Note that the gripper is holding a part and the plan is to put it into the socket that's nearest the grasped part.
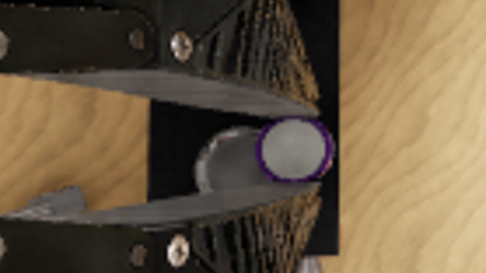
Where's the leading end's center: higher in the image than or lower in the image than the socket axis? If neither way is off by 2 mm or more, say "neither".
Higher
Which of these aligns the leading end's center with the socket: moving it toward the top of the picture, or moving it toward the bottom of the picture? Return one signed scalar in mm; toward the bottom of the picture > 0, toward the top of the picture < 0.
5.6
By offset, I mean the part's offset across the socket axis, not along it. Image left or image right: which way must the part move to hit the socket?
Image left
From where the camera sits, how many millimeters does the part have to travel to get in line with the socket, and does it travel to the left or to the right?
14.1 mm, to the left
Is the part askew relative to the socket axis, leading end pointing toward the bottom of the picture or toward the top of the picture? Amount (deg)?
Down, 1°
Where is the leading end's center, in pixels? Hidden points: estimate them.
(297,149)
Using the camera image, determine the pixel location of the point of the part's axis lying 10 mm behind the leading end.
(293,149)
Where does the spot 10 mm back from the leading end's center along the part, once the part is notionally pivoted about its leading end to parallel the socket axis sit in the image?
(293,150)
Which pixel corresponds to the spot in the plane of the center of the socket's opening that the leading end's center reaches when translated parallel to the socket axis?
(299,149)
